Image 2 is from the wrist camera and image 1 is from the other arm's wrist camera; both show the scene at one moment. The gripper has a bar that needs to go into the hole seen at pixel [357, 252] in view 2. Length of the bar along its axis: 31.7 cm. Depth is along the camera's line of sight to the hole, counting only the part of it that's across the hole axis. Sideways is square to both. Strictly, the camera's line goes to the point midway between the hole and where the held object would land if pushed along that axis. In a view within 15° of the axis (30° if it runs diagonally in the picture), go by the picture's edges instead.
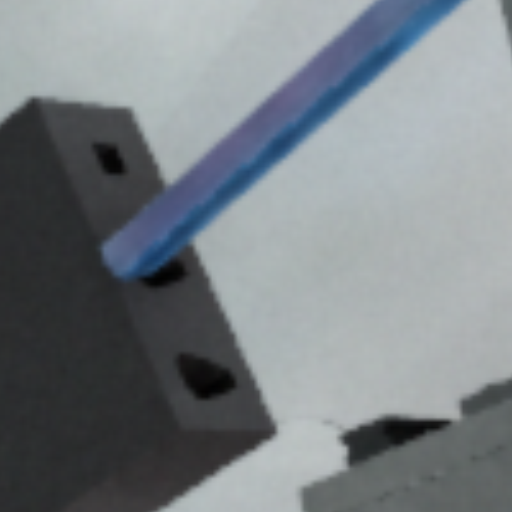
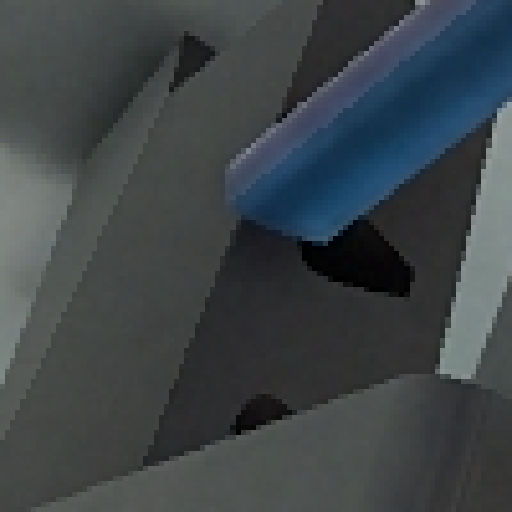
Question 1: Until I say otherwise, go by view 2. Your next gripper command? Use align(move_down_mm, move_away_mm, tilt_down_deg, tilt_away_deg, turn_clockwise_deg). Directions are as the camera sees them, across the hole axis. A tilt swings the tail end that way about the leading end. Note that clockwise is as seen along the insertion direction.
align(9.1, 7.8, 2, -5, 0)
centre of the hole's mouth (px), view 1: [157, 266]
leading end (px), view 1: [128, 263]
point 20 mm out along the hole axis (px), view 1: [246, 200]
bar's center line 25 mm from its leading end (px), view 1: [236, 167]
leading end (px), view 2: [277, 203]
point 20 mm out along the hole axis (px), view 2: [473, 174]
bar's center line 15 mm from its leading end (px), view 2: [368, 131]
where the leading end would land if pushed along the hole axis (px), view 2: [265, 212]
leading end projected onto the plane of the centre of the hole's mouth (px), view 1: [118, 271]
